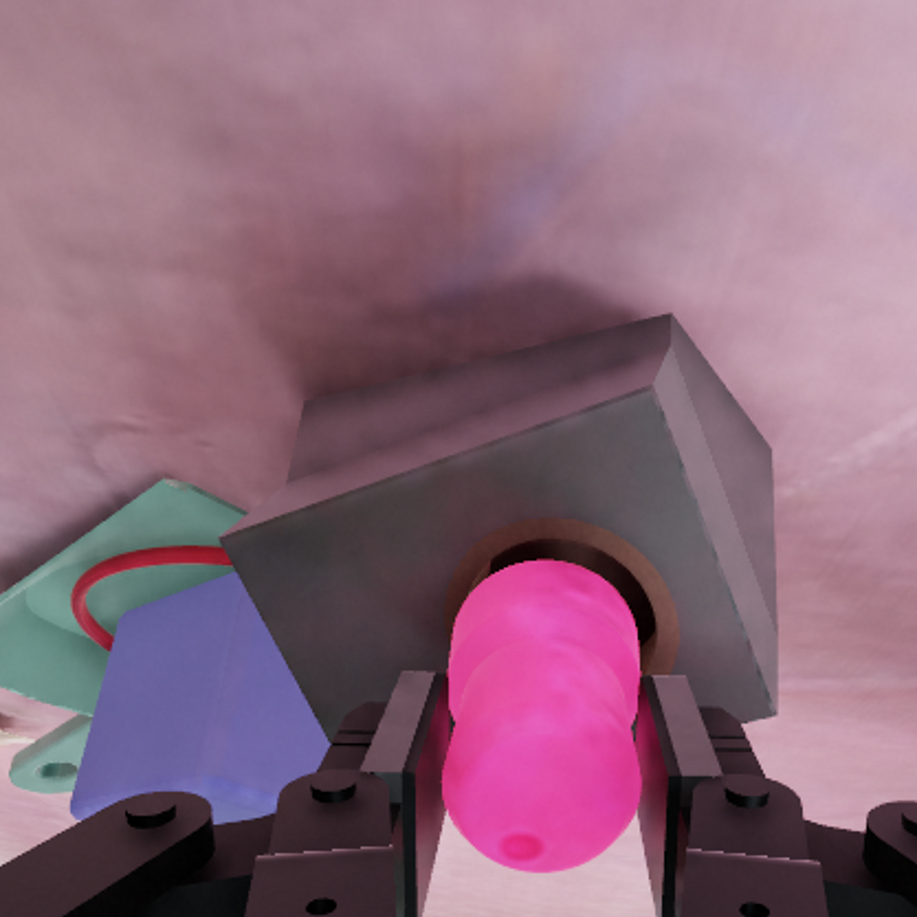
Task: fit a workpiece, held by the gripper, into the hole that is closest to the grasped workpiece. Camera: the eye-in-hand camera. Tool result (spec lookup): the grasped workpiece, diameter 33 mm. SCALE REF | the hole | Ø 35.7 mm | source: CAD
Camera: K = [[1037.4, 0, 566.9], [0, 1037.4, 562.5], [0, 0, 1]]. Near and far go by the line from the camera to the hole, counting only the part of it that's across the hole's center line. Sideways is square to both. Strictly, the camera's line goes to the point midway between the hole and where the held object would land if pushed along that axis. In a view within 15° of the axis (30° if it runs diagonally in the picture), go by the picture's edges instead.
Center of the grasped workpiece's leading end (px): [545, 639]
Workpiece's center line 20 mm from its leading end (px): [543, 698]
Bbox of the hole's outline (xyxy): [465, 538, 656, 712]
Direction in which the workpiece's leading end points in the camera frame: [-0.01, -0.42, 0.91]
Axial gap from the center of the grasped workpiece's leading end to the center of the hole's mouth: 4.1 mm
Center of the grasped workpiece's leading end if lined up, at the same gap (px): [555, 639]
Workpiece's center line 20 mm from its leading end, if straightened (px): [520, 696]
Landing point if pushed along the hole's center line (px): [549, 628]

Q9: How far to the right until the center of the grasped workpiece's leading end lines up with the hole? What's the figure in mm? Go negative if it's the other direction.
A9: 1.6

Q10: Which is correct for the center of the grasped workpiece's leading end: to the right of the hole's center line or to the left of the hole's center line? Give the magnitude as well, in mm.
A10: 1.6 mm left

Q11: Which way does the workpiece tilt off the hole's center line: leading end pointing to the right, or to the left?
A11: Left

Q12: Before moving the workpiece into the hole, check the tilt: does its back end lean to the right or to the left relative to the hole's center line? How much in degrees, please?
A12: 10 degrees right
